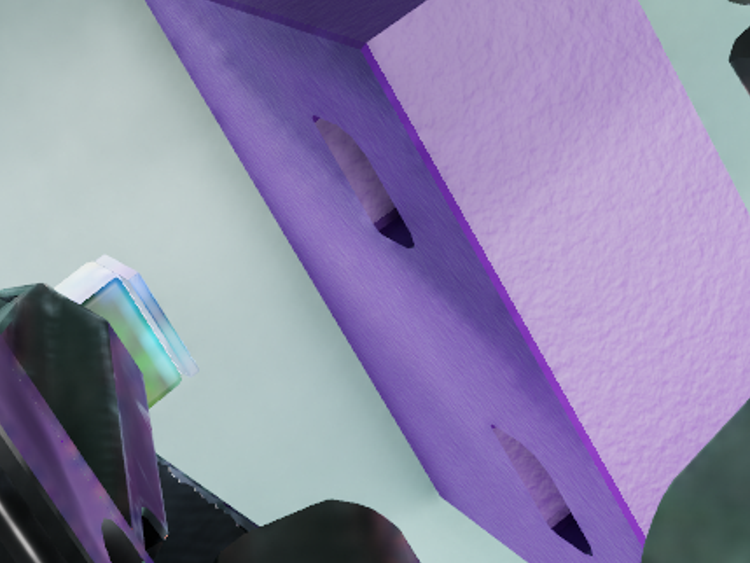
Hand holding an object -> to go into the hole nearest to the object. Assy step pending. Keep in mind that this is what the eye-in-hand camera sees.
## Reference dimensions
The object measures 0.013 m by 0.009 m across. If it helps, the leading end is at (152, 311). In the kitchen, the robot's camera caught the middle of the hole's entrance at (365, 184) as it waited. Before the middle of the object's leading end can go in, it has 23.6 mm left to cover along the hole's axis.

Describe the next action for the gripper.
Swing the object's back end 3° up in the image and 4° farther from the camera, pivoting on its leading end. Turn it 3° counterclockwise, as seen from its back end. Move the object 2.0 mm down in the image and 0.8 mm farther from the camera. Then slide it straight in.
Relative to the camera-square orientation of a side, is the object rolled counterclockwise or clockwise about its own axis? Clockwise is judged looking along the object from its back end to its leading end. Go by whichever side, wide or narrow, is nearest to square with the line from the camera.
clockwise
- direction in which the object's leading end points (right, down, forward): [0.76, -0.56, 0.32]
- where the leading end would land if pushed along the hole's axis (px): (355, 166)
